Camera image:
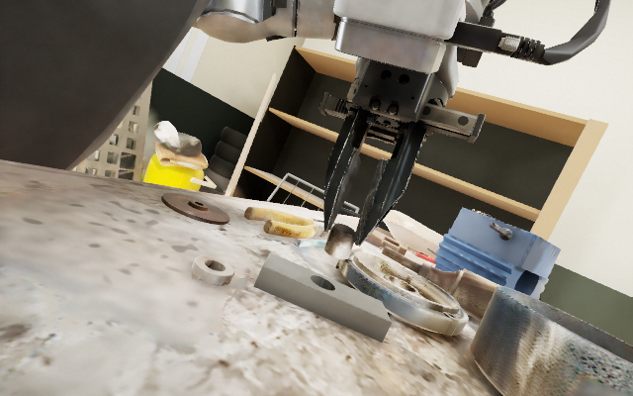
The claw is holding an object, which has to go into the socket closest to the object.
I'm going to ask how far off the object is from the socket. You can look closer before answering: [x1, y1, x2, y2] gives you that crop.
[280, 210, 390, 320]
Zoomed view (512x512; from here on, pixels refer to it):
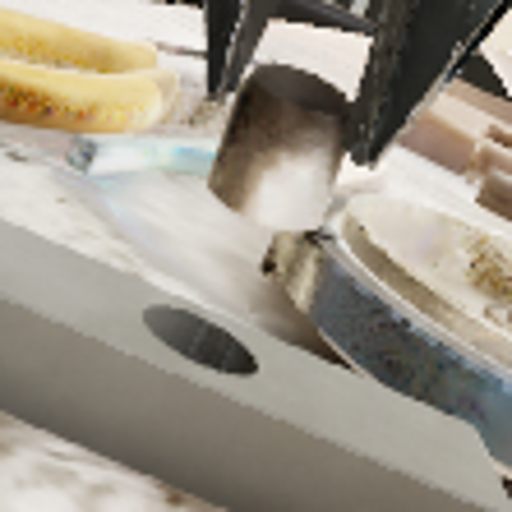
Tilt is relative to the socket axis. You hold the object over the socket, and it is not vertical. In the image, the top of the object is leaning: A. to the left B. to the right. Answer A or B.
A
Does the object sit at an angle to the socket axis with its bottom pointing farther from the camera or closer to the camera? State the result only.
farther
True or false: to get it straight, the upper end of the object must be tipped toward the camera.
False
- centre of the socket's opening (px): x=199, y=339
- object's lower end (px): x=264, y=198
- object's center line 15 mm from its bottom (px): x=299, y=98
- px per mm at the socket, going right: 7.5
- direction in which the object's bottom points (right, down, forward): [-0.29, 0.93, 0.24]
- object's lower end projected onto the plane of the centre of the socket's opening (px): x=200, y=337
